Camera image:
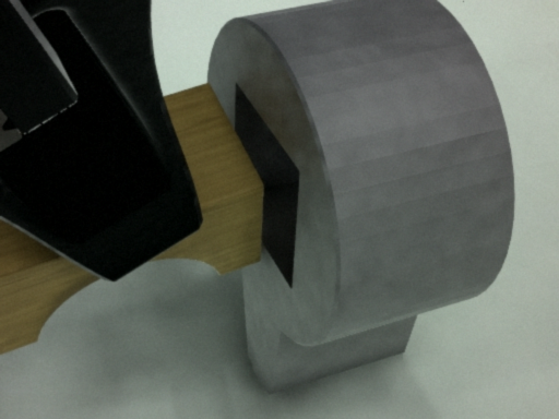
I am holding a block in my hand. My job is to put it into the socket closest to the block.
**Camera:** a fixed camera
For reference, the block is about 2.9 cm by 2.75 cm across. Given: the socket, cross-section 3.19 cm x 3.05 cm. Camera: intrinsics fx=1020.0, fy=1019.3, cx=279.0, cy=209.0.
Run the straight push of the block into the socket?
No. Tilt the block's back end 5 deg toward the top of the picture and 4 deg toward the viewer, pivoting on its leading end. Twist it 14 deg anticlockwise, as seen from its back end. Move the block 3.7 mm toward the bottom of the picture and 8.1 mm toward the viewer. Then slide it straight in.
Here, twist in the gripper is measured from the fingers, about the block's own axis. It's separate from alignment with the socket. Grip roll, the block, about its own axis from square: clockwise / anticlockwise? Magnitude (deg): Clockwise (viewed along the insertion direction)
14 deg clockwise
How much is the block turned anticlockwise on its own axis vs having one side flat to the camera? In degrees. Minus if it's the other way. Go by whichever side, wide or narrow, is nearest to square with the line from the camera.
34
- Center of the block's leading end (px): (235, 173)
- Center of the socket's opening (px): (263, 185)
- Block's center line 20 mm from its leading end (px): (145, 203)
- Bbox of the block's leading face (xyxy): [208, 80, 264, 262]
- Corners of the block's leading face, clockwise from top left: (208, 80), (264, 186), (261, 262), (210, 161)
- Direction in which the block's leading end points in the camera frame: [0.91, -0.32, 0.26]
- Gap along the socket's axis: 2.7 mm
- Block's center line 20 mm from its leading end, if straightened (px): (143, 194)
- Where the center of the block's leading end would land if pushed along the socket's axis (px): (247, 170)
